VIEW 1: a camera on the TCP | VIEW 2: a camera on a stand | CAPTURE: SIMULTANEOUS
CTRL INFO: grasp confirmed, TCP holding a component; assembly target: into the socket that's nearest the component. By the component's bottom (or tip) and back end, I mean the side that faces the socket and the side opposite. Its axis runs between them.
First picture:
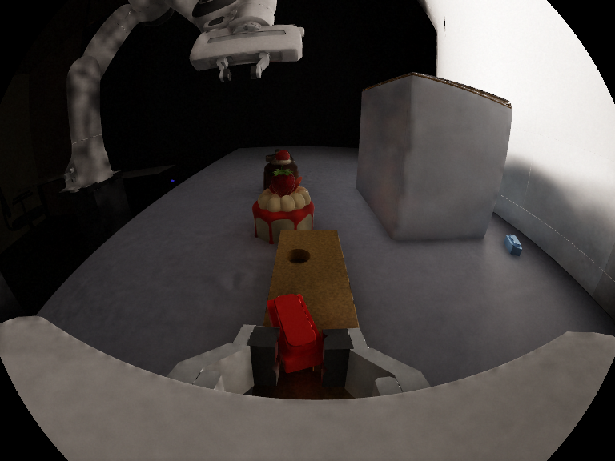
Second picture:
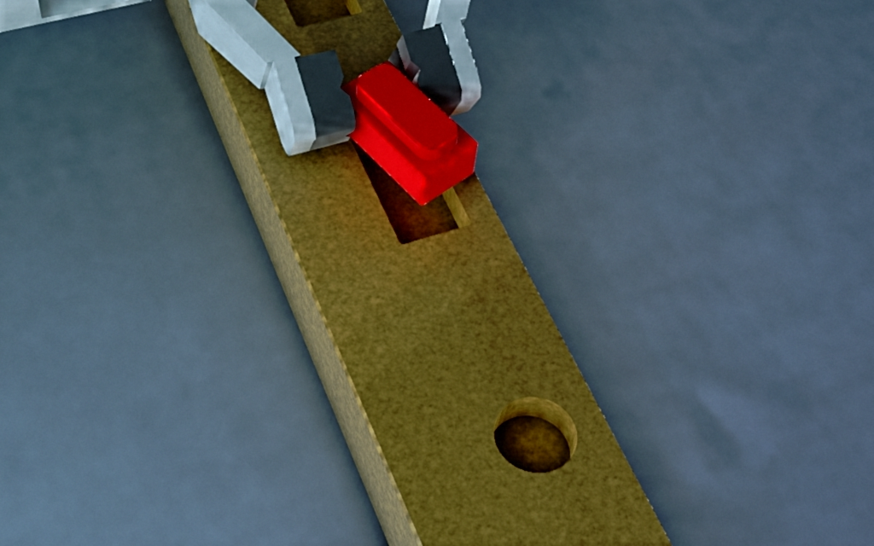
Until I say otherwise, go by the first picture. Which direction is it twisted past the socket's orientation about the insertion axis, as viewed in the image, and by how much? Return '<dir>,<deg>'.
counterclockwise,19

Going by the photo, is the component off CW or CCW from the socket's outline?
It's off 19° CCW.

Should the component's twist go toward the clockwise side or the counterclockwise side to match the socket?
clockwise

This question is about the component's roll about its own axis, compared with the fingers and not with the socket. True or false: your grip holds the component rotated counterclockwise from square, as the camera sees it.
True

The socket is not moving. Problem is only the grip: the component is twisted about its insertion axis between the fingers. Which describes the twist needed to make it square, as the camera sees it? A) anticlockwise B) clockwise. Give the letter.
B

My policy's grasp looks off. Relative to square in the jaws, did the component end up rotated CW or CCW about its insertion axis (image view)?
CCW

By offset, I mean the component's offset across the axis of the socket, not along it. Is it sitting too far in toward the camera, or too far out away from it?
Too far in toward the camera

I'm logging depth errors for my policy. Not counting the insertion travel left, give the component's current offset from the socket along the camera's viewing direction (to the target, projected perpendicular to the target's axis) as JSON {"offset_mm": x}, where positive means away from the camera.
{"offset_mm": -4}
